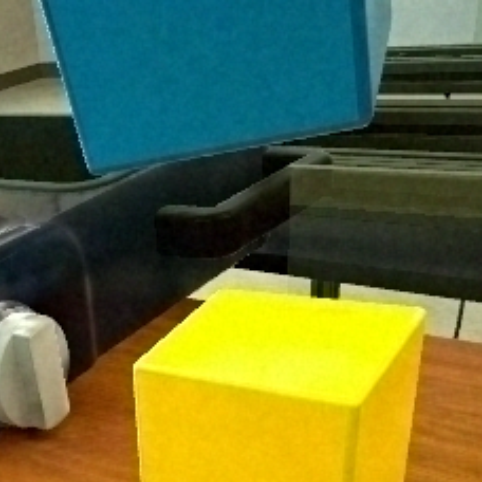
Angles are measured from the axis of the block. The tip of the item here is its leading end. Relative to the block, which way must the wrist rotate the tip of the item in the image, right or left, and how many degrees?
Left, 9.1 degrees
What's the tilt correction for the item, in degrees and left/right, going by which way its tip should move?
9.1° left
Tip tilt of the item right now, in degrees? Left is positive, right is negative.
-9.1°
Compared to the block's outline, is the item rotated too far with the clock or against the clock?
against
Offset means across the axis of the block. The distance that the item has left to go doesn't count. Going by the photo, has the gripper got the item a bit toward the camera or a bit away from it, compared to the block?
A bit toward the camera, 2 mm.
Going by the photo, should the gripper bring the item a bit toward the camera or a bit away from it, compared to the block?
A bit away from the camera, 2 mm.
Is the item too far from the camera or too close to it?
Too close to the camera, by 2 mm.
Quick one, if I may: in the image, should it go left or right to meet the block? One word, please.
right
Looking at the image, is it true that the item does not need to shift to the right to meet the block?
No
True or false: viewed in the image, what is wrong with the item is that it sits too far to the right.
False
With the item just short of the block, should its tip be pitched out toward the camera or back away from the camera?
Out toward the camera
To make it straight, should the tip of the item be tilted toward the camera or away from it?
The tip should be tilted 9.3° toward the camera.
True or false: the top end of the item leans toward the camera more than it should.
True
